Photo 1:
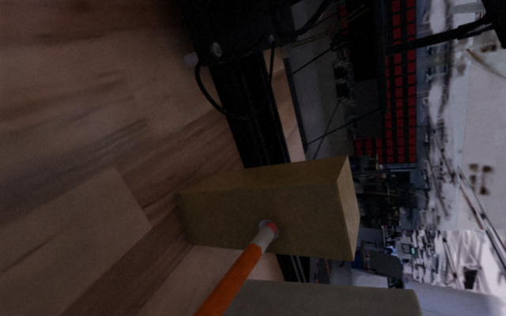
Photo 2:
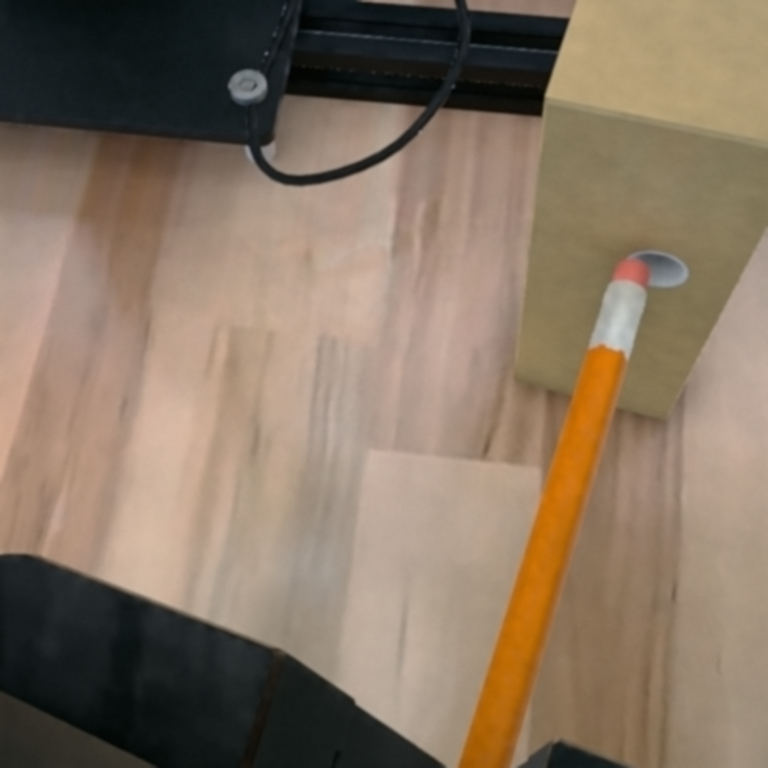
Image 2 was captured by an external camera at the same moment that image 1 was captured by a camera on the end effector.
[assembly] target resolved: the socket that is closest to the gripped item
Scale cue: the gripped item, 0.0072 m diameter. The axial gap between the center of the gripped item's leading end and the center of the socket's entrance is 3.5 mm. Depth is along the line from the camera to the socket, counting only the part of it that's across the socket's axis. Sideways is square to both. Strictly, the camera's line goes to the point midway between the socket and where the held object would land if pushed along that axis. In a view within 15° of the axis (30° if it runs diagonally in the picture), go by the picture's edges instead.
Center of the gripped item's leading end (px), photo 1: [272, 227]
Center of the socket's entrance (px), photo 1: [268, 229]
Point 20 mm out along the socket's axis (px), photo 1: [250, 254]
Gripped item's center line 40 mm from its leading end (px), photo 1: [228, 287]
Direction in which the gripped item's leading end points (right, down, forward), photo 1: [0.45, -0.26, 0.85]
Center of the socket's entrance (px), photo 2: [655, 269]
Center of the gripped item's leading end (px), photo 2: [634, 266]
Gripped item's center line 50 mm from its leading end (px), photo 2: [558, 518]
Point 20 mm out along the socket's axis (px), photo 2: [632, 362]
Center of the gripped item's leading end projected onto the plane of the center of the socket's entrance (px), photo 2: [638, 250]
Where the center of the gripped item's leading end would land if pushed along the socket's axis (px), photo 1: [274, 223]
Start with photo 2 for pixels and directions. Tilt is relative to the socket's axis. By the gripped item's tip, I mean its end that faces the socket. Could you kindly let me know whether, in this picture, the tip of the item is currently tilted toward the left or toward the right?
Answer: The tip is tilted toward the right.
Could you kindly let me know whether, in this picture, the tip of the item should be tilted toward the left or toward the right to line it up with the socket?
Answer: The tip should be tilted toward the left.
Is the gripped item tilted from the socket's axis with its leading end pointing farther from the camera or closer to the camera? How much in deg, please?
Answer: Farther, 2°
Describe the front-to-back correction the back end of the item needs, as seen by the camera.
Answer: Leaning away from the camera
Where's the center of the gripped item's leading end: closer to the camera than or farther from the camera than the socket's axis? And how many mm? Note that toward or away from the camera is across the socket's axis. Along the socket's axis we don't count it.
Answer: Closer, 5 mm
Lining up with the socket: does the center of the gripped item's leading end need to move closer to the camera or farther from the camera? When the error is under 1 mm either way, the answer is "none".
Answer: Farther
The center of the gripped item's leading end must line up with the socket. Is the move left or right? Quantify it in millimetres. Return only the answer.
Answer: Right, 4 mm
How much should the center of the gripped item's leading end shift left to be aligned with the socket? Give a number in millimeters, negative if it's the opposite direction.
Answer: -4
